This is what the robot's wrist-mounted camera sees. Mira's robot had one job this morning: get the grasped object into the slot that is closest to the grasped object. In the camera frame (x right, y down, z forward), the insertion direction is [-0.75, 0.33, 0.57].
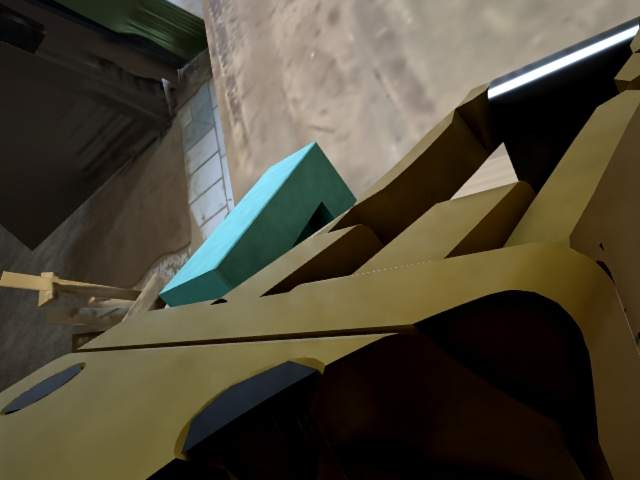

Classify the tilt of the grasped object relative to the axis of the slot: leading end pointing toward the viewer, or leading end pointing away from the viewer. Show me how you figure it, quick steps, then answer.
If it were straight, the grasped object would be seen about 57° from end-on
It's seen about 48° from end-on
Its back end leans 57 - 48 = 9° toward the viewer, so its leading end points away from the viewer
Final answer: Away
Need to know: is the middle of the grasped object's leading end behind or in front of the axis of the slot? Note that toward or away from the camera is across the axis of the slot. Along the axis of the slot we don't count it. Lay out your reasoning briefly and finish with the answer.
Leading end at (336, 234), slot at (310, 243)
Gap along the axis ≈ 8.7 mm
Pushed straight in, it lands at (323, 240)
Its miss has a component of 12.5 px away from the viewer
Scale that way ≈ 1.18 px/mm
Offset = 12.5 / 1.18 = 10.6 mm
Final answer: Behind
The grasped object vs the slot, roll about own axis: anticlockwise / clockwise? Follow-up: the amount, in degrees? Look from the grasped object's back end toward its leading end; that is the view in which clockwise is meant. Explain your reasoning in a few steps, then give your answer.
Across its leading end, its midline runs from (330, 221) to (342, 247)
Matched to the slot, that would run from (328, 223) to (344, 245)
So it's rolled about 13° clockwise
Final answer: 13° clockwise
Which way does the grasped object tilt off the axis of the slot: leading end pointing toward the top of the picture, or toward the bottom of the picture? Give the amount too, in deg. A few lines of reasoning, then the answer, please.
Leading end at (336, 234)
10 mm back along its center line: (351, 230)
If it were straight, that would be at (352, 227)
The difference has a component of 2.3 px toward the bottom of the picture
At about 2.09 px/mm, that's 2.3 / 2.09 = 1.1 mm
Its back end leans asin(1.1 / 10) = 6° that way, so its leading end points toward the top of the picture
Final answer: 6° up
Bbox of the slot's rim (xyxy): [278, 201, 337, 292]
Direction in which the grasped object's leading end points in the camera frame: [-0.69, 0.18, 0.70]
